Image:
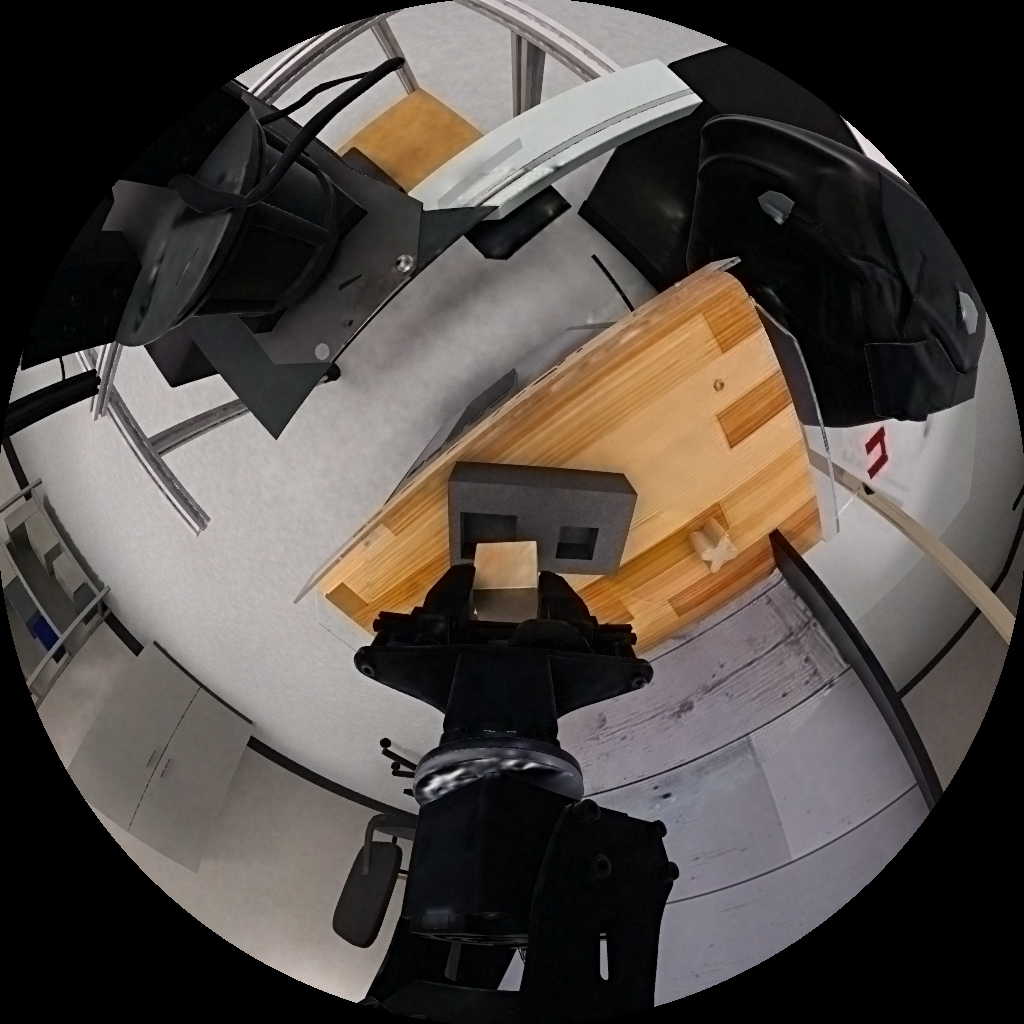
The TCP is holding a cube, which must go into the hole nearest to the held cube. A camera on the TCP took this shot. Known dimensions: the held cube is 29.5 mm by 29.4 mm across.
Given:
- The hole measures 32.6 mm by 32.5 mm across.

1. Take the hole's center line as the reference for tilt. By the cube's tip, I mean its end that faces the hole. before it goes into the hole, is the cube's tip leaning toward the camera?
yes

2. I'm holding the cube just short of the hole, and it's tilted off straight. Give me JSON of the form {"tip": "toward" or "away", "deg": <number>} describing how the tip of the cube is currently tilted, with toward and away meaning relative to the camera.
{"tip": "toward", "deg": 9.6}

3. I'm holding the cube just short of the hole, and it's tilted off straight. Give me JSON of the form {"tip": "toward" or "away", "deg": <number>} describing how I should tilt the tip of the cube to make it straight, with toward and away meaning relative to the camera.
{"tip": "away", "deg": 9.6}

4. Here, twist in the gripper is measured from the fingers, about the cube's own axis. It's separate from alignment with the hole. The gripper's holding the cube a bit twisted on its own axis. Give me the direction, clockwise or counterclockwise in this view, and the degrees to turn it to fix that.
Clockwise, 7.7°

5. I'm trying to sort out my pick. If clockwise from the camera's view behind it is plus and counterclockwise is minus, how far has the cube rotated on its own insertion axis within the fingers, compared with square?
-7.7°

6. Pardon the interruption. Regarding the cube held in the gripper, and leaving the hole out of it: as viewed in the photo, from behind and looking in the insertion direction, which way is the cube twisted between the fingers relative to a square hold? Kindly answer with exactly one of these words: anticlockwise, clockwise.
anticlockwise

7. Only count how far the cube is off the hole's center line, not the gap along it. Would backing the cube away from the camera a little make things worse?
No

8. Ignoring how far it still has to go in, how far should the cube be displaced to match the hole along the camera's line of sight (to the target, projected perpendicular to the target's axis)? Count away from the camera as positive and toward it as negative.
+3.4 mm

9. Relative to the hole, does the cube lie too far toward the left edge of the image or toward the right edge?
It lies too far toward the right edge.

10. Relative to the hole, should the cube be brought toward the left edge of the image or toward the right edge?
It should be brought toward the left edge.

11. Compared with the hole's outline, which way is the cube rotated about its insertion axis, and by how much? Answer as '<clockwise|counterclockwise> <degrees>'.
counterclockwise 8.9
